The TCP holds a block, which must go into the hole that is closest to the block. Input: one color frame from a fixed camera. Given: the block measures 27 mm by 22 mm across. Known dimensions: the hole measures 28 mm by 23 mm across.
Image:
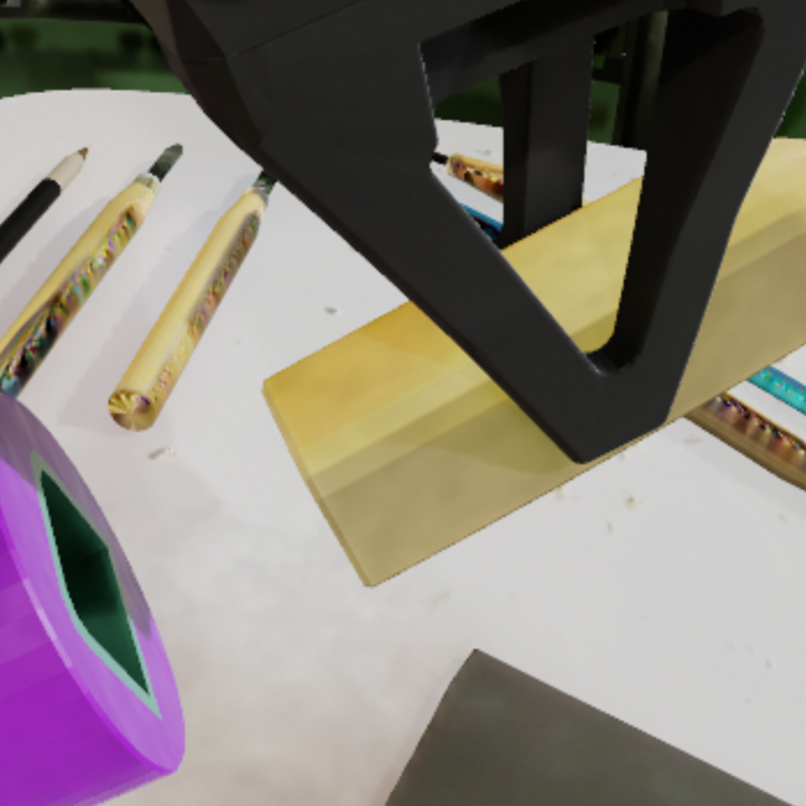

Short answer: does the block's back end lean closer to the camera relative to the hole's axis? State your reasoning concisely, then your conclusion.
If it were straight, the block would be seen about 89° from end-on
It's seen about 88° from end-on
Its back end leans 89 - 88 = 1° closer to the camera, so its leading end points farther from the camera
Answer: Yes

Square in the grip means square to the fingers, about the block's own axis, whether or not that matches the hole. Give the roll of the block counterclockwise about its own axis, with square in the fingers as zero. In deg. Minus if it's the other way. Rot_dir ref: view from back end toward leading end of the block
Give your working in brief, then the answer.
Across its leading end, its midline runs from (273, 420) to (338, 531)
Square in the fingers, that would run from (274, 422) to (337, 530)
So it's rolled about 2° clockwise
Answer: -2

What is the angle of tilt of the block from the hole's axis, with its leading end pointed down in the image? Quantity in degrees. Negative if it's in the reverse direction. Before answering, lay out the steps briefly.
Leading end at (307, 478)
50 mm back along its center line: (621, 307)
If it were straight, that would be at (625, 322)
The difference has a component of 15.2 px up in the image
At about 7.22 px/mm, that's 15.2 / 7.22 = 2.1 mm
Its back end leans asin(2.1 / 50) = 2° that way, so its leading end points down in the image
Answer: +2

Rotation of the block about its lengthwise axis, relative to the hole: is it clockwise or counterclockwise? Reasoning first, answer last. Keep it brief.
Across its leading end, its midline runs from (273, 420) to (338, 531)
Matched to the hole, that would run from (279, 431) to (332, 520)
So it's rolled about 13° clockwise
Answer: Clockwise

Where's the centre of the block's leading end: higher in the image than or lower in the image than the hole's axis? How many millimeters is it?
Lower, 0.7 mm

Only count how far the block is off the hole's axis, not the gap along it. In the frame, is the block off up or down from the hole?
down

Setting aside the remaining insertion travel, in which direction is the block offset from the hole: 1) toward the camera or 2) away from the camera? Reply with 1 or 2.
2
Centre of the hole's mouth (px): (92, 577)
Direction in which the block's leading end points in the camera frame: [-0.87, 0.47, 0.15]
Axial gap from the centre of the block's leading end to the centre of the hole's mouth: 31.9 mm
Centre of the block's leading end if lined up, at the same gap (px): (305, 474)
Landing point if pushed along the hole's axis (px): (101, 578)
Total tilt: 3°
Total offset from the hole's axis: 4.7 mm
